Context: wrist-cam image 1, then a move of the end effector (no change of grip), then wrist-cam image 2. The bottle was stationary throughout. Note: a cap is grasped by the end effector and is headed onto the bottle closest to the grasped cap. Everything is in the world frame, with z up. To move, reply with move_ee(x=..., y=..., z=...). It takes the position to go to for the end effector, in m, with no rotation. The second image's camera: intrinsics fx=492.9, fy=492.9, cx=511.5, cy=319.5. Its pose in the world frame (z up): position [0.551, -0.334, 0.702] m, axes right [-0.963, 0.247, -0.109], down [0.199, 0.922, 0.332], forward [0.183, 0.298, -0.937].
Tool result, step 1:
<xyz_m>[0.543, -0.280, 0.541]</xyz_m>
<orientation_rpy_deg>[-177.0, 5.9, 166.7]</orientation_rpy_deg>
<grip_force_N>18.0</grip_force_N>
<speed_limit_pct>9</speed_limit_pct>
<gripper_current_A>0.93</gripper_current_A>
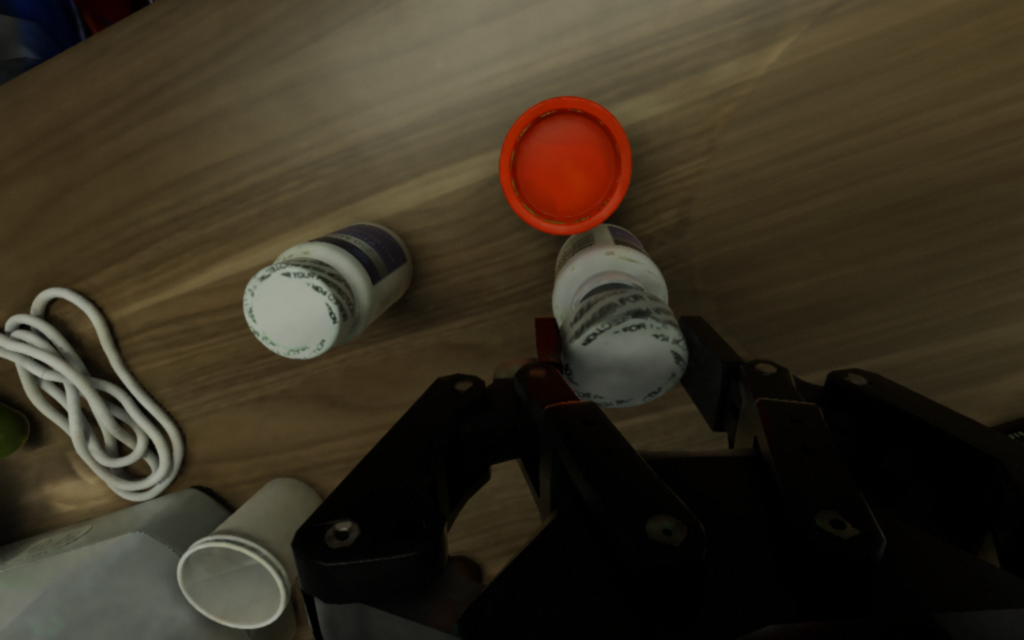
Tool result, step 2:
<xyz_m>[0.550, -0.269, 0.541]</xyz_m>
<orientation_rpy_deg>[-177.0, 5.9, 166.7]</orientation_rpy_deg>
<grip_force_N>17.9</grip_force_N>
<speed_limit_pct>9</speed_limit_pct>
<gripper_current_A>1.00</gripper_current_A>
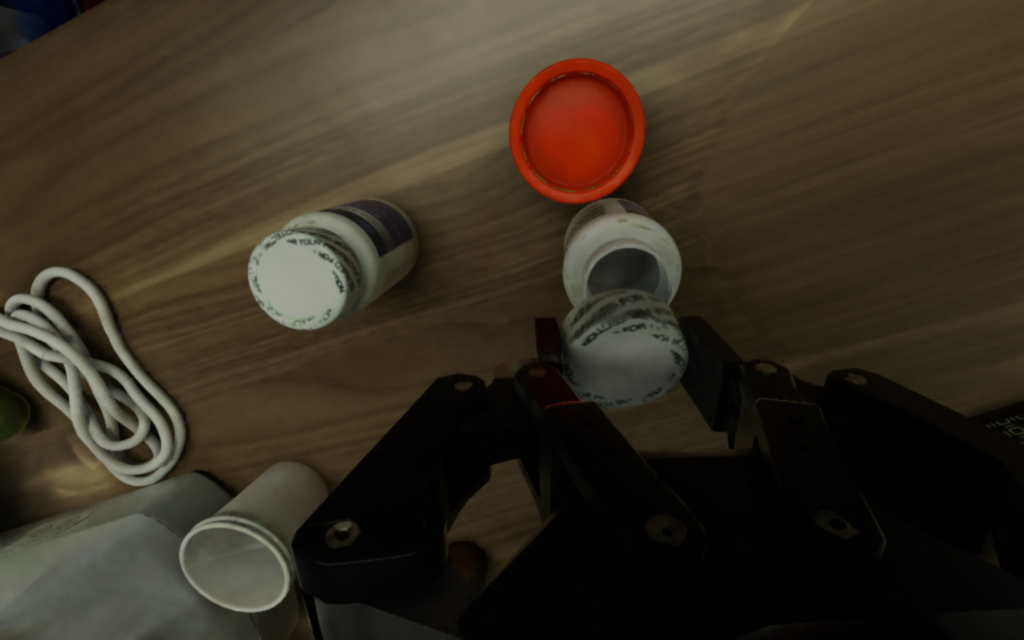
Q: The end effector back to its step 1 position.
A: move_ee(x=0.543, y=-0.280, z=0.541)
